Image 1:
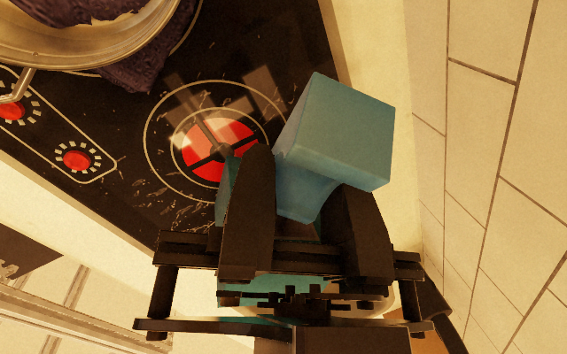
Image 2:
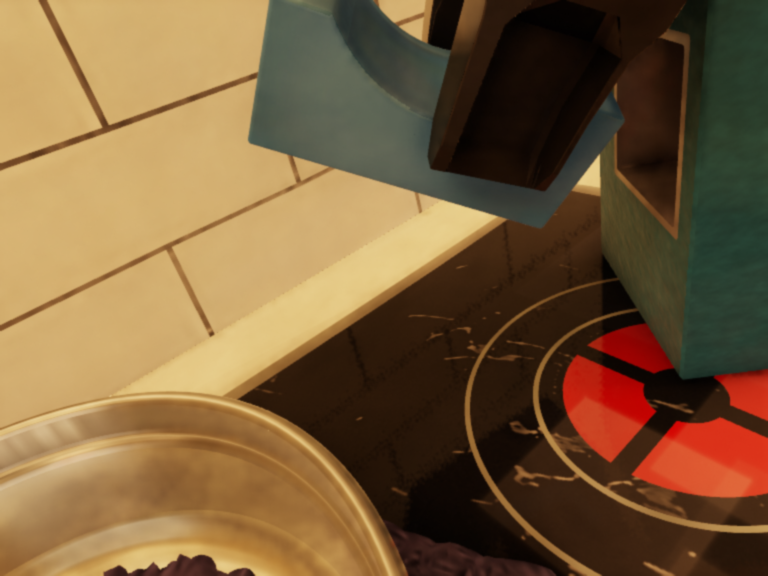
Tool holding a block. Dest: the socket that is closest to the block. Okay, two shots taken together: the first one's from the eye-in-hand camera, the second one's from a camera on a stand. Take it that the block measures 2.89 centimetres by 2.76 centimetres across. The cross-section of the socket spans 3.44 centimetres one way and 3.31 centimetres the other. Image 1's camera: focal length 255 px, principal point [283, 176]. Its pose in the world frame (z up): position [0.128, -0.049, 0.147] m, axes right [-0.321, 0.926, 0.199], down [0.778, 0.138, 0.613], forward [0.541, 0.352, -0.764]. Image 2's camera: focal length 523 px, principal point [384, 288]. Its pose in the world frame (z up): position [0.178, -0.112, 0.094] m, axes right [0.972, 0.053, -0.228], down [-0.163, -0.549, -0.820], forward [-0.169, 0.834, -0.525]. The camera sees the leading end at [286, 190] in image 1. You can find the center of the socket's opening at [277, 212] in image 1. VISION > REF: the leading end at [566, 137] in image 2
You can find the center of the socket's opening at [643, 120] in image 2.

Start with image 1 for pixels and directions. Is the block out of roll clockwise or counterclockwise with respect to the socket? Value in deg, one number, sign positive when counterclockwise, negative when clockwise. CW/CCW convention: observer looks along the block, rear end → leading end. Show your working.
Across its leading end, its midline runs from [259, 180] to [312, 199]
Matched to the socket, that would run from [258, 189] to [313, 191]
So it's rolled about 18° clockwise
Final answer: -18
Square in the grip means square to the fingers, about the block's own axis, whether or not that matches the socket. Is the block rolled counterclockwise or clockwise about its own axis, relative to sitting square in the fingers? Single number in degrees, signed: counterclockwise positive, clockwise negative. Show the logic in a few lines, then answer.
Across its leading end, its midline runs from [259, 180] to [312, 199]
Square in the fingers, that would run from [258, 186] to [313, 193]
So it's rolled about 12° clockwise
Final answer: -12
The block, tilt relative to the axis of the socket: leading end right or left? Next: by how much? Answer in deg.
left, 9 degrees
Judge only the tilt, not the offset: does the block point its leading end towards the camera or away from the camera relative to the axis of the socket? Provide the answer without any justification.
away
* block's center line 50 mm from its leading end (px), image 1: [332, 143]
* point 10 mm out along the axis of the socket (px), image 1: [283, 198]
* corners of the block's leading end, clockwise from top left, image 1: [267, 157], [317, 176], [307, 225], [251, 206]
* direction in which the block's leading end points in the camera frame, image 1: [-0.28, 0.35, 0.89]
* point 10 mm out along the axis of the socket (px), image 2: [592, 130]
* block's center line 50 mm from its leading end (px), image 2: [335, 59]
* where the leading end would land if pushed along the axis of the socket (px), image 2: [643, 122]
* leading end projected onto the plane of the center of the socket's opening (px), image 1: [277, 211]
